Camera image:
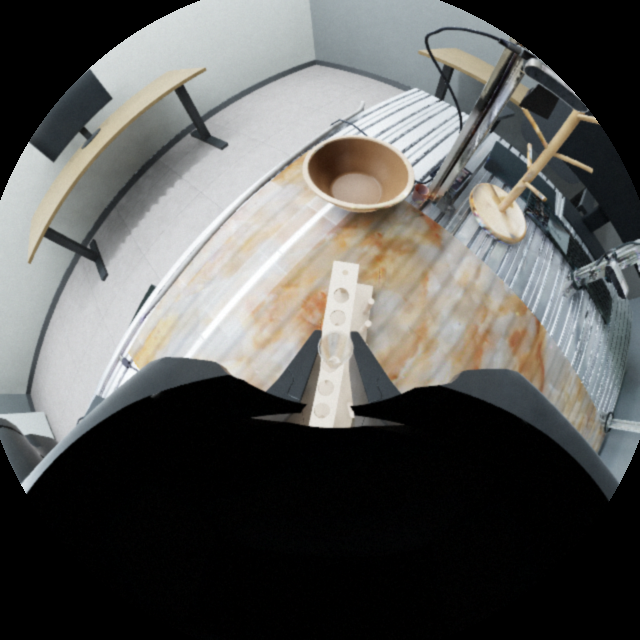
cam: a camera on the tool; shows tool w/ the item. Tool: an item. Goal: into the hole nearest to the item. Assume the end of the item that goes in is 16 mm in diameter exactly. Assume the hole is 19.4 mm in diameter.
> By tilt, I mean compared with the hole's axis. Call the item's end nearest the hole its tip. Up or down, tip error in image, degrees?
Down 3.2°

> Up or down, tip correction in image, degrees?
Up 3.2°

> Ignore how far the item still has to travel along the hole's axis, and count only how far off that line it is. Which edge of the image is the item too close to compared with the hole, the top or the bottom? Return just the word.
top

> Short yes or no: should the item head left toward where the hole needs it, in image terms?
Yes

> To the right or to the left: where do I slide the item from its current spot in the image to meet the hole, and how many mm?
To the left, 4.2 mm
